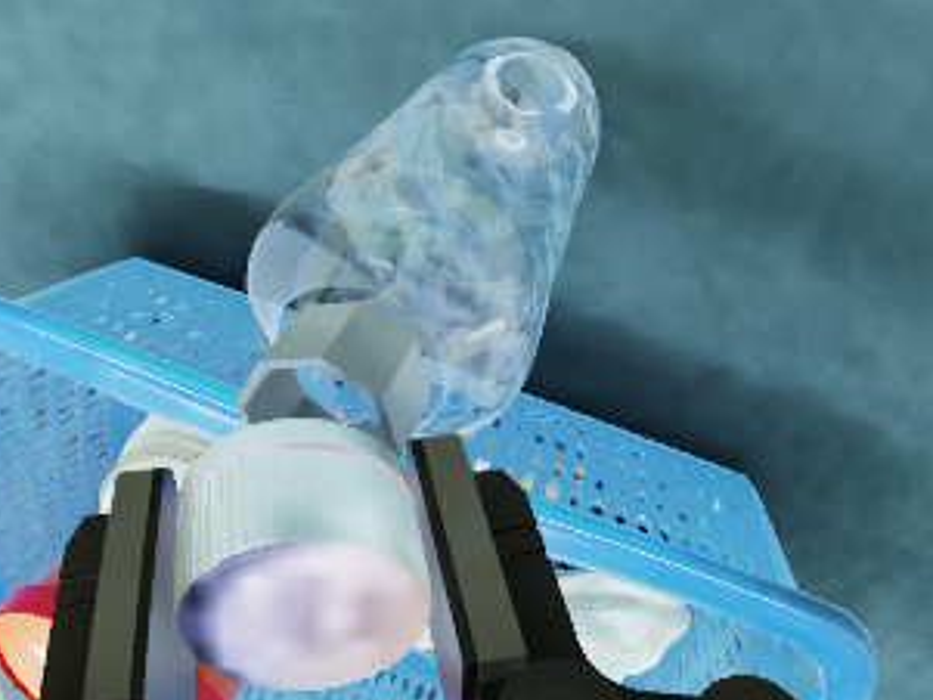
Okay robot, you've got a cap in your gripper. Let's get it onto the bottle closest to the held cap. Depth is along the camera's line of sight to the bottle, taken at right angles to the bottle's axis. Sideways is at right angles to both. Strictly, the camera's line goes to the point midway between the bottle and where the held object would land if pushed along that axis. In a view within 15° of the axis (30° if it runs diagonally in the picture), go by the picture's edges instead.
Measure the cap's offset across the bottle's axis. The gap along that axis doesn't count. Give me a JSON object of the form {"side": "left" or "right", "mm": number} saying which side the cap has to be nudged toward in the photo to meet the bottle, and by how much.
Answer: {"side": "left", "mm": 3}

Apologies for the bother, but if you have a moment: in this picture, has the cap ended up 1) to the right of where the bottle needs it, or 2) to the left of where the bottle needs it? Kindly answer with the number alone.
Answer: 1

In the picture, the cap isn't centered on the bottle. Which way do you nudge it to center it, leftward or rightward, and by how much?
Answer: Leftward, 3 mm

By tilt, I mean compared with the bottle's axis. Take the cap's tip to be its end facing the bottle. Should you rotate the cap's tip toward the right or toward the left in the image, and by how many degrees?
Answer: Toward the right, 23°

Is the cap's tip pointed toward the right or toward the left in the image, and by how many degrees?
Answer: Toward the left, 23°

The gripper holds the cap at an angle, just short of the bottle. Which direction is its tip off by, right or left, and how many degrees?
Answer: Left, 23 degrees
